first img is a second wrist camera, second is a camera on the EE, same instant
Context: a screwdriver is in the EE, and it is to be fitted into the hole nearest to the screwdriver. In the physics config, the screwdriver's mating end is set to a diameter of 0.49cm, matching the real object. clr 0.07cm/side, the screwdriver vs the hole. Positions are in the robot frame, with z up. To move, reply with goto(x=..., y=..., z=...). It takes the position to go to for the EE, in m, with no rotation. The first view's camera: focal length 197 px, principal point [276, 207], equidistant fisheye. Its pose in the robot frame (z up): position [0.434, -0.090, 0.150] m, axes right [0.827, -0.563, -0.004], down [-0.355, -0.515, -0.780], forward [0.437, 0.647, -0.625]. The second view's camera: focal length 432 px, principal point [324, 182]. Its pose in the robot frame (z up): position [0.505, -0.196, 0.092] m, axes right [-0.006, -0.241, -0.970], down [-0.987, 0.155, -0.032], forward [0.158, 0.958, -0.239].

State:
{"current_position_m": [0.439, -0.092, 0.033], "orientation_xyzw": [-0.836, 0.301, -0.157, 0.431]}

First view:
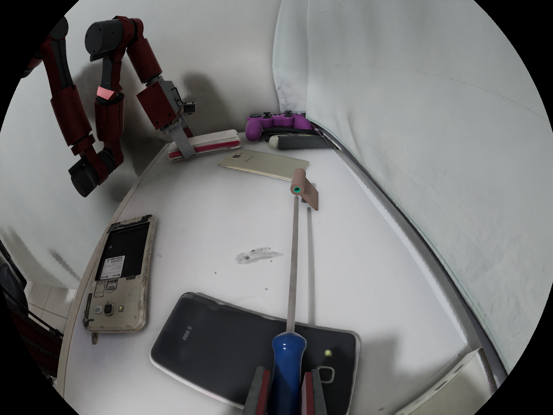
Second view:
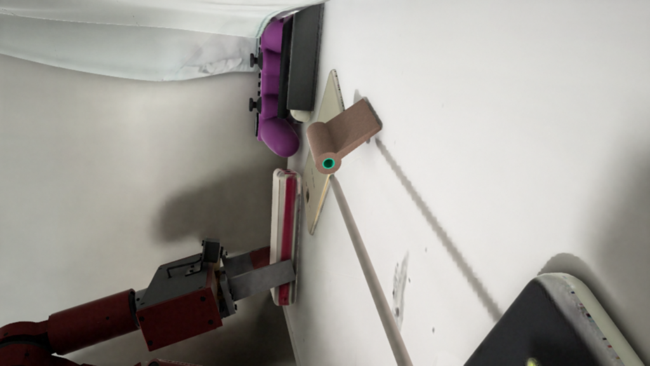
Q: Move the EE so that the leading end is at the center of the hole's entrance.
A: goto(x=0.447, y=-0.083, z=0.032)
